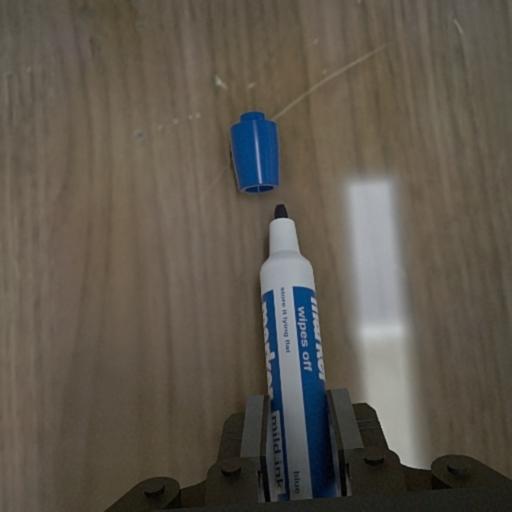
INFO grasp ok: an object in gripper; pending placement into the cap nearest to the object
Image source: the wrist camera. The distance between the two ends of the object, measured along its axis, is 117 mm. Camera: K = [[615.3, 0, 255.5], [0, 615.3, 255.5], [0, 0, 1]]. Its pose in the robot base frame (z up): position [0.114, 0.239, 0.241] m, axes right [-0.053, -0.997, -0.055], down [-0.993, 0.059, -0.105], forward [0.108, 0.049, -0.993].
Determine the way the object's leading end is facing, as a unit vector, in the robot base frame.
[0.95, 0.03, -0.31]

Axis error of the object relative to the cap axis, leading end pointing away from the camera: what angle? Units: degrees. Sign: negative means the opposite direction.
18.1

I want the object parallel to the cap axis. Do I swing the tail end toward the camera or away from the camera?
away

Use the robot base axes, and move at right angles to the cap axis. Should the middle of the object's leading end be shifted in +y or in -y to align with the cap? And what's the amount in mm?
6 mm +y

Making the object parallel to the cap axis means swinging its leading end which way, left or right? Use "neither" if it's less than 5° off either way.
neither

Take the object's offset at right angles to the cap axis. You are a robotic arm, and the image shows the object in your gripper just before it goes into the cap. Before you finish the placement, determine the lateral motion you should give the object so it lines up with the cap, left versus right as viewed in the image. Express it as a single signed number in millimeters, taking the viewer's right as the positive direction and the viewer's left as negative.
-6 mm

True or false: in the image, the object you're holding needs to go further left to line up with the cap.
True

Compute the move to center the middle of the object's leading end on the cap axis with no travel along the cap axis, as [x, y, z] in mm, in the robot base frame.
[-0.3, 6.5, -5.2]

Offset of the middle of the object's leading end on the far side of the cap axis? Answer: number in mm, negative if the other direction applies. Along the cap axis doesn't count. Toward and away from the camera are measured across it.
-5

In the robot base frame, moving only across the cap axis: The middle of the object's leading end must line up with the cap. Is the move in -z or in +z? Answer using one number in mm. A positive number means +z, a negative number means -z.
-5

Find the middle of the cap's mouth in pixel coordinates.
x=259, y=189

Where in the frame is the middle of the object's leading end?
x=278, y=203

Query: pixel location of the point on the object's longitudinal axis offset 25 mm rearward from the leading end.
x=284, y=266

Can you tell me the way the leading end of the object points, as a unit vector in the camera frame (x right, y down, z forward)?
[-0.06, -0.91, 0.41]

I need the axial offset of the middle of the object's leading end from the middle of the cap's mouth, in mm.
7

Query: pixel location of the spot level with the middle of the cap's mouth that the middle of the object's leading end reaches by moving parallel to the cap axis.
x=276, y=184

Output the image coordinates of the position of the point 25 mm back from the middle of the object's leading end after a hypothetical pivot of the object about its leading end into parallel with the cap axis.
x=285, y=271

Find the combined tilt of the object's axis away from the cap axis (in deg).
18.1
